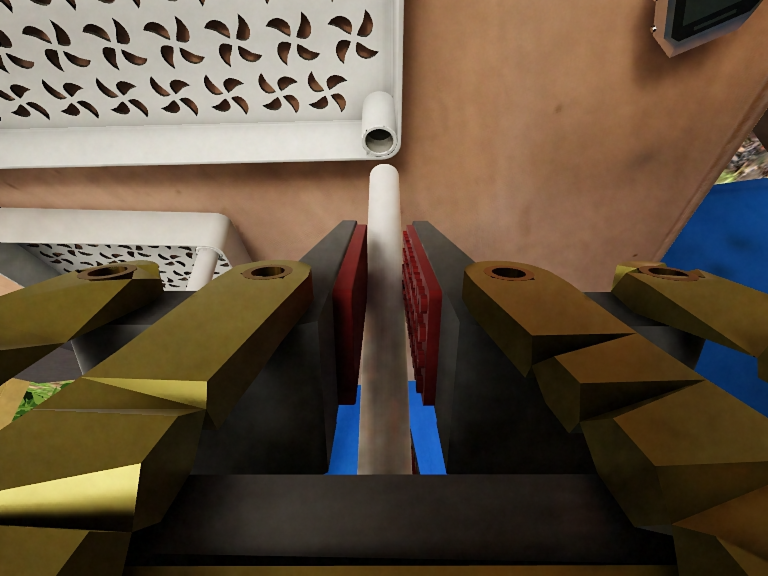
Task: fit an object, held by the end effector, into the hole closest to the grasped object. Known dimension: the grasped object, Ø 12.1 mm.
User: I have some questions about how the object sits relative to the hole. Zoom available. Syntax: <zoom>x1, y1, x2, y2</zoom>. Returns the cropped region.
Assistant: <zoom>310, 110, 480, 280</zoom>
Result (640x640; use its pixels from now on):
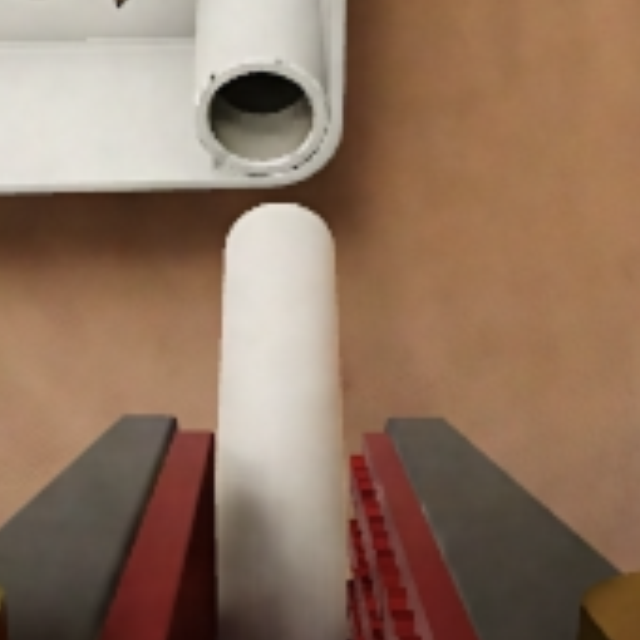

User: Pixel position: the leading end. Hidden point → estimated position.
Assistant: [279, 249]

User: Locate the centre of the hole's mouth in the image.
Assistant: [261, 120]

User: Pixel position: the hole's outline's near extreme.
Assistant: [260, 73]

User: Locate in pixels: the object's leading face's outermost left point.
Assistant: [225, 249]

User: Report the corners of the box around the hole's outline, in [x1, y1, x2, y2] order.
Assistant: [208, 73, 313, 163]

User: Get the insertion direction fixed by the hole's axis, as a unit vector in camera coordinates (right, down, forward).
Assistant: [-0.01, -0.87, 0.49]

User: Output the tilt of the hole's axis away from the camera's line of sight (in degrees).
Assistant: 38°

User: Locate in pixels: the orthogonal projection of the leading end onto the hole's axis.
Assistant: [261, 234]

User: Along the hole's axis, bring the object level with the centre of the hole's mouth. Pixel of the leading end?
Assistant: [279, 136]

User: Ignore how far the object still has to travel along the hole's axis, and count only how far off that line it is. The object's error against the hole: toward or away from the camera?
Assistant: Away

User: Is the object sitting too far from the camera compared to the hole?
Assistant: Yes

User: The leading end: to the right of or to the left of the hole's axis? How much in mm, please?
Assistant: right, 2.1 mm

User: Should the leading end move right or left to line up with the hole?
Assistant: left

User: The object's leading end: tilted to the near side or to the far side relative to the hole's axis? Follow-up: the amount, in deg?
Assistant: far side, 9°

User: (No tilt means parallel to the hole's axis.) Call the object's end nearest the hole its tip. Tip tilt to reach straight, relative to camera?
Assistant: 9° toward the camera.

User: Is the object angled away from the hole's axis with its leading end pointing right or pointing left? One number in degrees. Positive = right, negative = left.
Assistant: 0

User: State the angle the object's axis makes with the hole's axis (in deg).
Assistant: 9°
